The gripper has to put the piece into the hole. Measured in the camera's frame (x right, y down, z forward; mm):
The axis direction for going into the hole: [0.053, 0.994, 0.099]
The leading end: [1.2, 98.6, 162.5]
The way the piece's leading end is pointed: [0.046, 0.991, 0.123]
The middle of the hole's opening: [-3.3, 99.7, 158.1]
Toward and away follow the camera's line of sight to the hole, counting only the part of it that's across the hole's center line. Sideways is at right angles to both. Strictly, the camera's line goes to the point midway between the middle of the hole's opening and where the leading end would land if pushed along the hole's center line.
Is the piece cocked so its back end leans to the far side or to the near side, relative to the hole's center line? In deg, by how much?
1 deg to the near side
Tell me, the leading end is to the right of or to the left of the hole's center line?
Right
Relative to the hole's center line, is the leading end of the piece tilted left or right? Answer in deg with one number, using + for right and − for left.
0
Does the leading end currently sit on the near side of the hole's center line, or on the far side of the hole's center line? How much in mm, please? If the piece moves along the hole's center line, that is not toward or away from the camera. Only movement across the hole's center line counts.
4.2 mm to the far side
